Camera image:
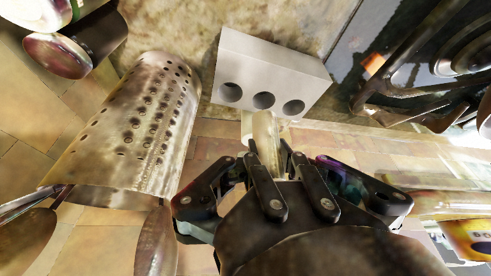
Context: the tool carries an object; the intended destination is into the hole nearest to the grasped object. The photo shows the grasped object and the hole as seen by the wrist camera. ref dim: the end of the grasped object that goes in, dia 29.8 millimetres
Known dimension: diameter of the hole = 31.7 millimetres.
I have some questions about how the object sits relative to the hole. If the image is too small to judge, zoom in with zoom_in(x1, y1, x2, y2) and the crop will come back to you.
zoom_in(170, 40, 300, 170)
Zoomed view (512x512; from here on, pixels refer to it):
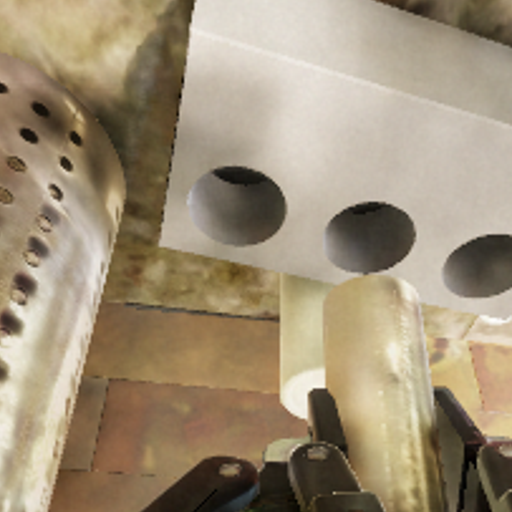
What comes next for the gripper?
Tilt the object's rear end 4° toward the camera, pivoting on its leading end. Move the object 1.7 mm right and 2.2 mm away from the camera. Then guide it straight in.
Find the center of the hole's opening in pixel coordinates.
(368, 240)
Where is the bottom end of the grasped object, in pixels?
(370, 305)
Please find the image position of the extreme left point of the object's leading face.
(322, 310)
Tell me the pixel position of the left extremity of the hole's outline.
(322, 246)
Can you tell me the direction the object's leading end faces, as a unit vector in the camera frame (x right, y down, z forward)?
[-0.01, -0.86, 0.51]
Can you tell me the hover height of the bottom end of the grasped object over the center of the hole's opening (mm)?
31.7 mm
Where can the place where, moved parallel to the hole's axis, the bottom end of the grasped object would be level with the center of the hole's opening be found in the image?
(363, 235)
